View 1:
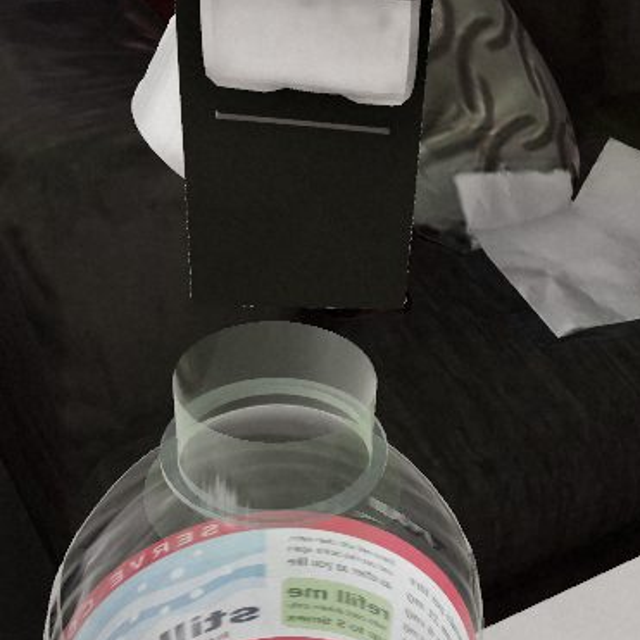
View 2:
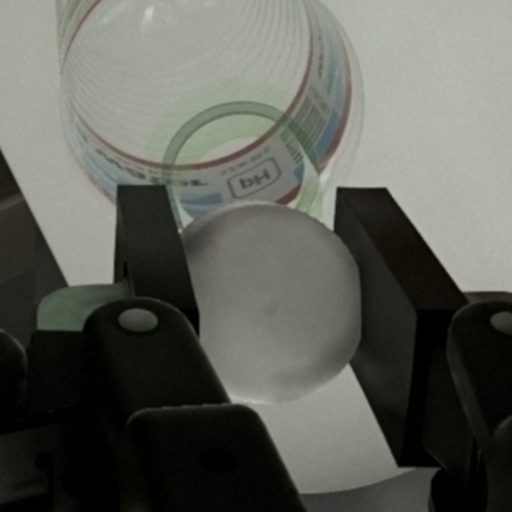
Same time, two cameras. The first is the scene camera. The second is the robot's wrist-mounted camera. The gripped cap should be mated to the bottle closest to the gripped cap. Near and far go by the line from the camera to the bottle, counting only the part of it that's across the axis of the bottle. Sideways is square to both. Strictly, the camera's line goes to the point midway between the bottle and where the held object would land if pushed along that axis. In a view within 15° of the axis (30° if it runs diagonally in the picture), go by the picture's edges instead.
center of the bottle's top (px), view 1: (277, 443)
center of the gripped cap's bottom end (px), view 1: (261, 155)
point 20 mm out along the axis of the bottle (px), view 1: (276, 319)
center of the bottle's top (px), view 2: (240, 178)
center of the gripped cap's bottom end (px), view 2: (252, 296)
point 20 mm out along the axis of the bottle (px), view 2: (260, 228)
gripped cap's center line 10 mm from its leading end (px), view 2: (266, 303)
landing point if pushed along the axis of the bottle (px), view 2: (214, 186)
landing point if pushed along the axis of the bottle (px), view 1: (265, 420)
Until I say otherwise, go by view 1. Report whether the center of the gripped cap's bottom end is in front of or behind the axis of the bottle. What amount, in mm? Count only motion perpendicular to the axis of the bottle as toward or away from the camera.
5 mm behind
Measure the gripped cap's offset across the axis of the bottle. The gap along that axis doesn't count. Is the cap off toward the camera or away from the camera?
away from the camera
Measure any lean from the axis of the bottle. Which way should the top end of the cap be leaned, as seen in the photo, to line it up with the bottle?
Left
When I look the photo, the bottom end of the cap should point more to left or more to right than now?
right
